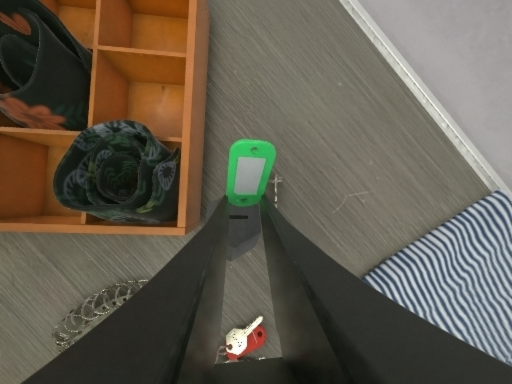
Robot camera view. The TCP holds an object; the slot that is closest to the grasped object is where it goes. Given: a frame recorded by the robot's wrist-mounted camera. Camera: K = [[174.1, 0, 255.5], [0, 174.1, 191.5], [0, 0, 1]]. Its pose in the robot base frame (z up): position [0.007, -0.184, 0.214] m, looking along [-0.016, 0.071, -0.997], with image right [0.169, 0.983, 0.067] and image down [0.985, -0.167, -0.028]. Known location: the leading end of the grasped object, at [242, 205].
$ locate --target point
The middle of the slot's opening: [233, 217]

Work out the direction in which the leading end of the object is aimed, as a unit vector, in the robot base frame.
[0.58, -0.22, -0.79]

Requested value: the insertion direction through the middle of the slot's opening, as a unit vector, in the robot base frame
[0.56, -0.21, -0.80]

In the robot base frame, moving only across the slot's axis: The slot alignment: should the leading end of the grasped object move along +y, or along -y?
-y

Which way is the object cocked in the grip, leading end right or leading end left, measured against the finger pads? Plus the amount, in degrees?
left, 7 degrees

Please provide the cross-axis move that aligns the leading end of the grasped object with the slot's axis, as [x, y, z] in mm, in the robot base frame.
[-5.6, -3.5, -3.0]

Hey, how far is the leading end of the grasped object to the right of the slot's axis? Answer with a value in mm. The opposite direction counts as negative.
5.1

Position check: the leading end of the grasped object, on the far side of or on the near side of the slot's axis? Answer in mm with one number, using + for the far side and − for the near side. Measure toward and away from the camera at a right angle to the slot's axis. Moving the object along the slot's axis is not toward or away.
-5.3

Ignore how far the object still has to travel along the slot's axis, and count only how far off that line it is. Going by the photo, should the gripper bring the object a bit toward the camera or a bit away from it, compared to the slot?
A bit away from the camera, 5.3 mm.
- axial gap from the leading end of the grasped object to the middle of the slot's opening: 26.4 mm
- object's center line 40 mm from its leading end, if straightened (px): [251, 159]
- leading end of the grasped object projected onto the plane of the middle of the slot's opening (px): [239, 223]
